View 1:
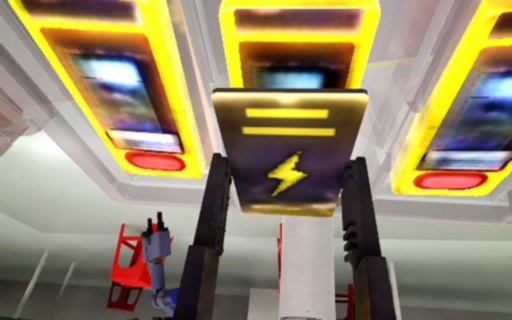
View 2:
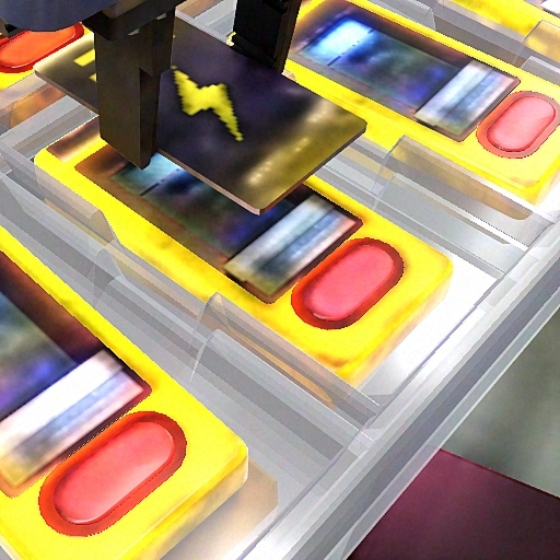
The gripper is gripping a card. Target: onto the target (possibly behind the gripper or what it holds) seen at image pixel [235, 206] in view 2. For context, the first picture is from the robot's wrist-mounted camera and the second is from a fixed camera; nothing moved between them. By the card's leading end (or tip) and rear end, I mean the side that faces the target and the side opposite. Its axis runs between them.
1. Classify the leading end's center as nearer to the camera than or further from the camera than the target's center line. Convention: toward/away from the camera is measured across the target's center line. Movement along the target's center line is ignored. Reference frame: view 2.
further

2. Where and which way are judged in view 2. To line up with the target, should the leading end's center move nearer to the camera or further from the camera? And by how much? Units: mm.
9.1 mm nearer

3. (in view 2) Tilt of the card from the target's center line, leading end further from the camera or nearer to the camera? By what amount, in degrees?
0.3° nearer

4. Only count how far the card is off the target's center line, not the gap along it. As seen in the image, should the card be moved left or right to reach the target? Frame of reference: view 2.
Right

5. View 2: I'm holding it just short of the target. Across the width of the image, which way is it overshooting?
To the left.

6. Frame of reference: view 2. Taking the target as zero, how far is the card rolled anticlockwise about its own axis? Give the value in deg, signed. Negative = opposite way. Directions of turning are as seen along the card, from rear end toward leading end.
1.1

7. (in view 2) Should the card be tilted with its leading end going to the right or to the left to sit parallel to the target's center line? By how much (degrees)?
0.6° right
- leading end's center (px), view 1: (287, 167)
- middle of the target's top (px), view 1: (291, 127)
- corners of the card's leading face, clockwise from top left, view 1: (210, 87), (369, 88), (331, 214), (242, 209)
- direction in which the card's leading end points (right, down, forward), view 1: [0.09, -0.83, 0.56]
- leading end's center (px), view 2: (197, 99)
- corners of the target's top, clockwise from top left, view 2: (26, 156), (156, 75), (461, 261), (340, 380)
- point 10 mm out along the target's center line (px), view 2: (235, 183)
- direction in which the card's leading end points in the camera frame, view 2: [-0.05, 0.65, 0.75]
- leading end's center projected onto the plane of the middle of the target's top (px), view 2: (200, 186)
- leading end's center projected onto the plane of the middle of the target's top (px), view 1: (290, 107)
